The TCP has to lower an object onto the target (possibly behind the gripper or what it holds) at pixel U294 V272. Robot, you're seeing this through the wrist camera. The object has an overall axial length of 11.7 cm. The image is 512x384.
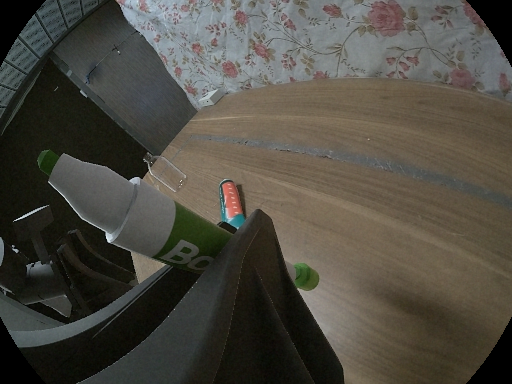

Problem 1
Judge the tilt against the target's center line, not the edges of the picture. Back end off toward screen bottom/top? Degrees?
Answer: Toward screen bottom, 3°

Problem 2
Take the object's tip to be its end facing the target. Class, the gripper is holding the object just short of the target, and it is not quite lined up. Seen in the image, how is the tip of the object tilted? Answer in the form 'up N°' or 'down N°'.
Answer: up 3°

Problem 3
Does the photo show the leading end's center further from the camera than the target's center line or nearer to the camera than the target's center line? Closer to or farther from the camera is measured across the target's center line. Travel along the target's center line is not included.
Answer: Further

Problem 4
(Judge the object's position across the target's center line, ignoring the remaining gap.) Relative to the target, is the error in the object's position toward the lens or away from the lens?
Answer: Away from the lens

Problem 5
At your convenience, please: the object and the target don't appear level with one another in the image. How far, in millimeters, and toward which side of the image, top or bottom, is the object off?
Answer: Toward the bottom, 4.9 mm

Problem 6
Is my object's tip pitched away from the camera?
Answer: Yes.

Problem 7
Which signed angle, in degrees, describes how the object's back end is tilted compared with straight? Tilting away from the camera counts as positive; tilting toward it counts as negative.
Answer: -3°

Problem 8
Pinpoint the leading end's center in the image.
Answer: (282, 275)

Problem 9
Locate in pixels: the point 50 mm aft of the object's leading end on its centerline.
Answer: (227, 257)

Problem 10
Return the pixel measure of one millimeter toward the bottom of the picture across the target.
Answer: 1.6

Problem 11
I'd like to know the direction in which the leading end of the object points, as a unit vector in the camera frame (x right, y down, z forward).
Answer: [0.52, 0.48, 0.71]

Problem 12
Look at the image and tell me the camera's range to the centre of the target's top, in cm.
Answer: 12.6 cm

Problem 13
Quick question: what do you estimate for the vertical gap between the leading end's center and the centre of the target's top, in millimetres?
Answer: 10.9 mm

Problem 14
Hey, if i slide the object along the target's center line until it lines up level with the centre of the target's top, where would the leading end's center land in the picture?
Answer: (289, 278)

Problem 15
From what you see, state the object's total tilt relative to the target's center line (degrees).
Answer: 4°
